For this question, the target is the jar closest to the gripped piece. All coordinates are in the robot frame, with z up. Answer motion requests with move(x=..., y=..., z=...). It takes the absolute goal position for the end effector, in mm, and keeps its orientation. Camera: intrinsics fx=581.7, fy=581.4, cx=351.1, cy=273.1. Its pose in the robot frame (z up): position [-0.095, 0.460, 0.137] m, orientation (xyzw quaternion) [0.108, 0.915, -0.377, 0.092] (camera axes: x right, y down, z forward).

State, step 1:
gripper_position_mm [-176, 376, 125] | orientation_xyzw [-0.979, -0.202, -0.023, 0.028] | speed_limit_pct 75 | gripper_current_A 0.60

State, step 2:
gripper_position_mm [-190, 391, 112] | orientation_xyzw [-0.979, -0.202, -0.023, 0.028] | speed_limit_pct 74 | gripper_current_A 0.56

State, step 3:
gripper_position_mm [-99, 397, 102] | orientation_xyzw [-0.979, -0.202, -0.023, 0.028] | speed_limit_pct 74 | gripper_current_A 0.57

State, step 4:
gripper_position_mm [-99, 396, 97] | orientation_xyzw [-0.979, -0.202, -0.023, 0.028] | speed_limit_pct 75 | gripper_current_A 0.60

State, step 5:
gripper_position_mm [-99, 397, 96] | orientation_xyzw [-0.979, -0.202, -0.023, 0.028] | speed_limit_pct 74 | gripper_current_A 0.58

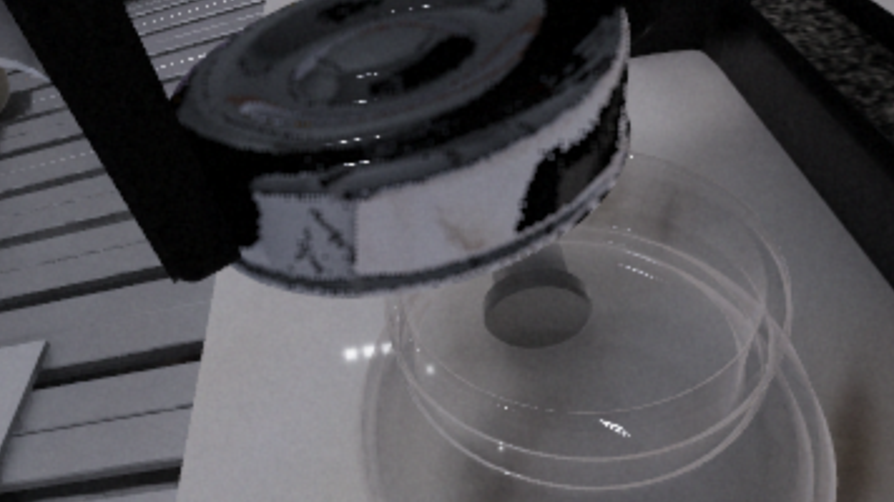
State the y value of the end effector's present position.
397
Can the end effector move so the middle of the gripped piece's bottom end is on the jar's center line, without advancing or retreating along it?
move(x=-116, y=409, z=96)
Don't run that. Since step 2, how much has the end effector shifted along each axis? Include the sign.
[91, 6, -16]
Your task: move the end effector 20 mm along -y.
move(x=-99, y=377, z=96)
